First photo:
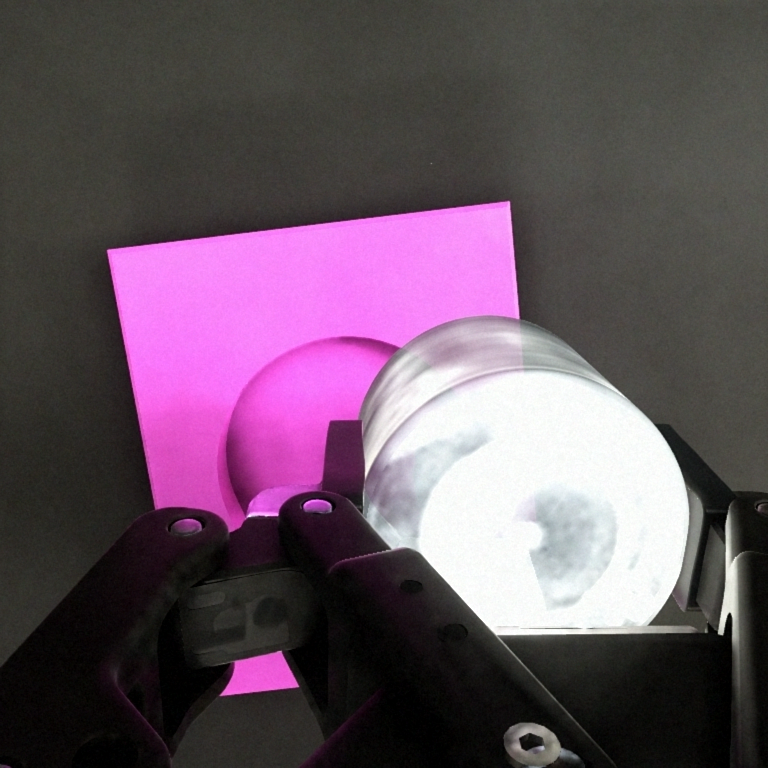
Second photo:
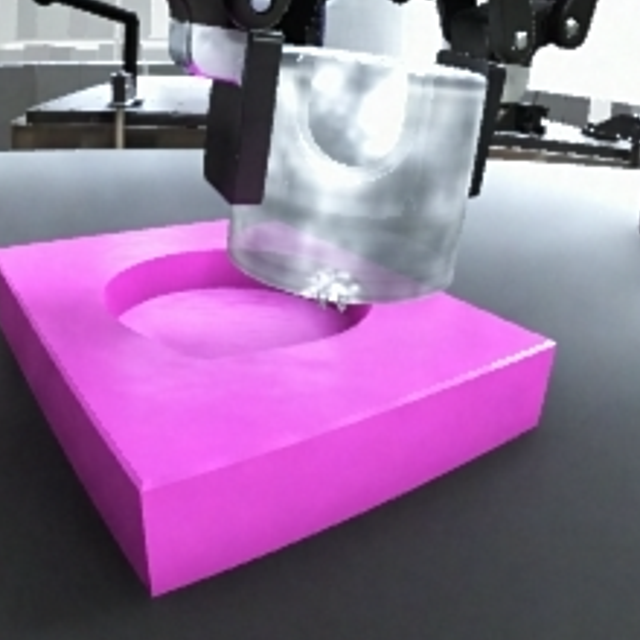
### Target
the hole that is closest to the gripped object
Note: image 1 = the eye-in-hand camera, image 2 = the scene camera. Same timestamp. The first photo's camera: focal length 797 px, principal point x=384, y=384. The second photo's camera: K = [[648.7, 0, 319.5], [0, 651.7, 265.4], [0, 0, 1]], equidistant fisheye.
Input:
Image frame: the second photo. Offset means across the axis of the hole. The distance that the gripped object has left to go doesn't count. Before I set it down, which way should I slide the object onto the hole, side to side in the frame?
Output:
Left

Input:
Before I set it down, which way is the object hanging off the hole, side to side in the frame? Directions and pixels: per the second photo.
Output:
Right

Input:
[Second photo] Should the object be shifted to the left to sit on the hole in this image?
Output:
Yes

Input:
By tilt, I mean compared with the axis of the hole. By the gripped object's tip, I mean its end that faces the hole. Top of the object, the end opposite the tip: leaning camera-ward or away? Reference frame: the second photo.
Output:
Camera-ward

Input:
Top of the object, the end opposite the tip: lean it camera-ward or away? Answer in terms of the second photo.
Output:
Away

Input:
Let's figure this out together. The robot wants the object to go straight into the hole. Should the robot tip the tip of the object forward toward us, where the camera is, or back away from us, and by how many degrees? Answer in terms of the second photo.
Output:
Forward toward us, 2.6 degrees.

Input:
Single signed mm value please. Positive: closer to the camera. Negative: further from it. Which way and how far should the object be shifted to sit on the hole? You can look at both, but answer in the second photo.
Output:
21.1

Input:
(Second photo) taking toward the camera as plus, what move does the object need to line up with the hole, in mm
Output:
+21.1 mm

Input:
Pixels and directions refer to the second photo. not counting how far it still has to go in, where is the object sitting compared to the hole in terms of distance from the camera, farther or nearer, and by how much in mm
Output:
farther, 21.1 mm

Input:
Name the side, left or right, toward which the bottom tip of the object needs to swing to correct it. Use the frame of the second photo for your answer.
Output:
right

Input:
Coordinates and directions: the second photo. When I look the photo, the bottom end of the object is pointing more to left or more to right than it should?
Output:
left

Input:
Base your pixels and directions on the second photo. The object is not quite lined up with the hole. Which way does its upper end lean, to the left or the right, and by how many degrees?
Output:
To the right, 2.7°
